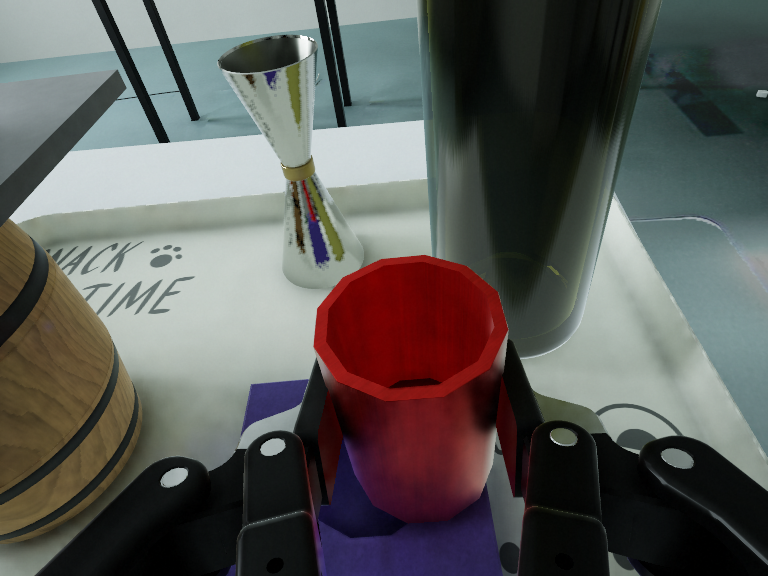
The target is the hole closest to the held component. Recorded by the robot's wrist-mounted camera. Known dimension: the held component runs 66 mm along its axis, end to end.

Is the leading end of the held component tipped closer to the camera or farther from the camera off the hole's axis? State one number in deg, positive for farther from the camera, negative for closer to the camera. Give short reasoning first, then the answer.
If it were straight, the held component would be seen about 26° from end-on
It's seen about 27° from end-on
Its top leans 27 - 26 = 1° farther from the camera, so its leading end points closer to the camera
Answer: -1
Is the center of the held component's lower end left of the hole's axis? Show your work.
Leading end at (421, 452), hole at (370, 463)
Gap along the axis ≈ 0.6 mm
Pushed straight in, it lands at (421, 453)
Its miss has a component of 52.8 px right
Scale that way ≈ 3.06 px/mm
Offset = 52.8 / 3.06 = 17.3 mm
Answer: No
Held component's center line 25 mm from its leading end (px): (417, 411)
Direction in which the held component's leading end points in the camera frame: [0.10, 0.71, 0.70]
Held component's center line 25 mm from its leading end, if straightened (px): (416, 412)
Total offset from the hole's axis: 17.3 mm
